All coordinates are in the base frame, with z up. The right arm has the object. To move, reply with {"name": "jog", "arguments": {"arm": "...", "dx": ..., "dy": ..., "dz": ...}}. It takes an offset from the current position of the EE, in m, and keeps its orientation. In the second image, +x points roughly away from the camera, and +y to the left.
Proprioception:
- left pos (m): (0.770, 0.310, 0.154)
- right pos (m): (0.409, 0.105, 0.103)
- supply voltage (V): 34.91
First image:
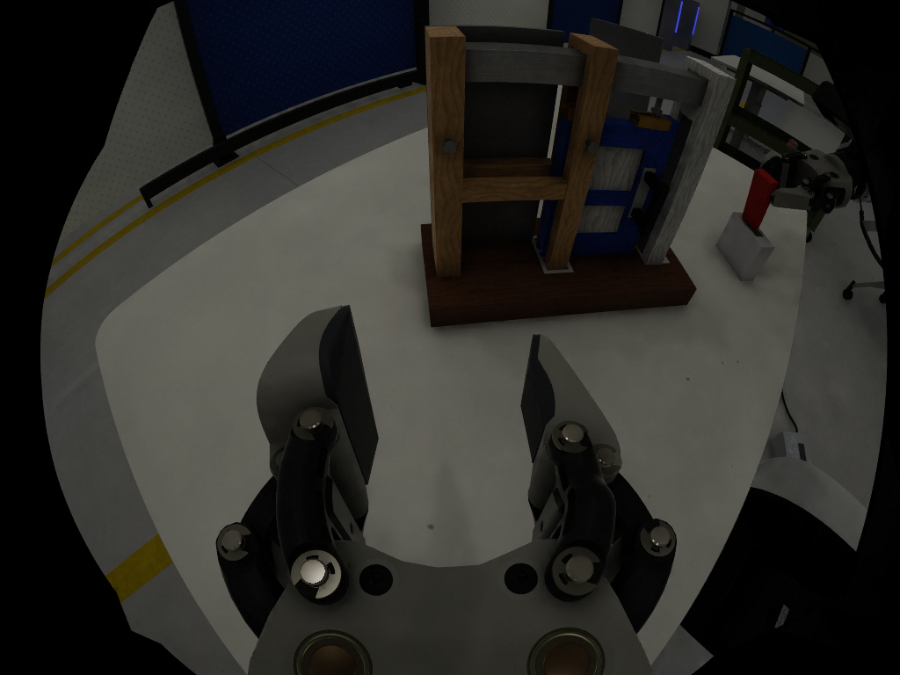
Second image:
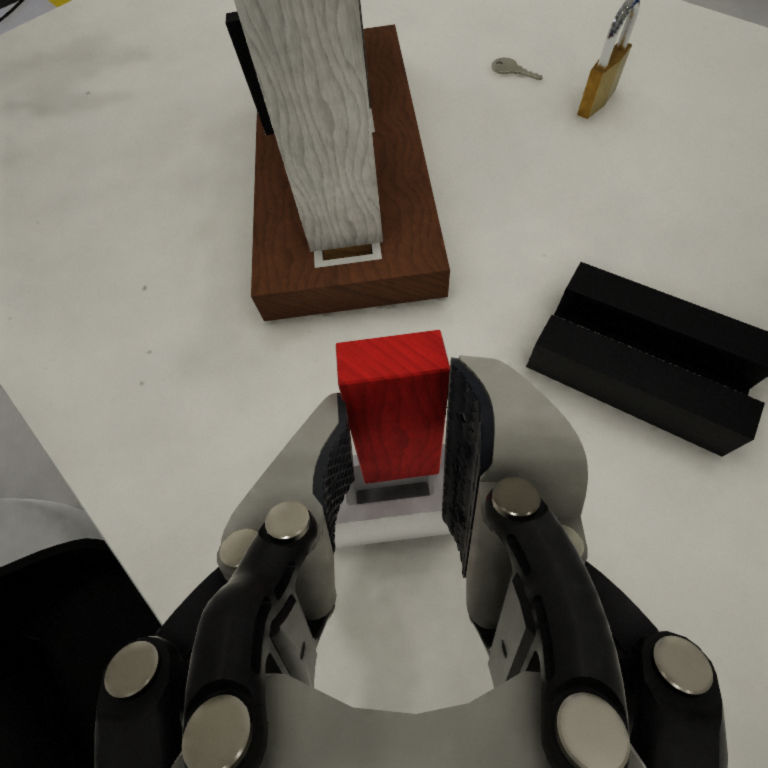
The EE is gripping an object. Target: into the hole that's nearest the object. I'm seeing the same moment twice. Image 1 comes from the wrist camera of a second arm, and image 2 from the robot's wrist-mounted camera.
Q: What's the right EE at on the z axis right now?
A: 0.103 m

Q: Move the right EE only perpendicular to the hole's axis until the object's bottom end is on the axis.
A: {"name": "jog", "arguments": {"arm": "right", "dx": -0.002, "dy": 0.005, "dz": 0.000}}

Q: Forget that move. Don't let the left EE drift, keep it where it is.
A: {"name": "jog", "arguments": {"arm": "left", "dx": 0.000, "dy": 0.000, "dz": 0.000}}
